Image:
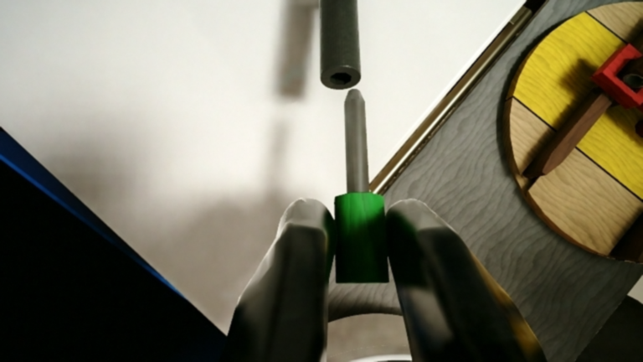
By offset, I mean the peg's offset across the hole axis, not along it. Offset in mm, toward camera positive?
7.9 mm

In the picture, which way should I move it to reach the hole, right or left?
left
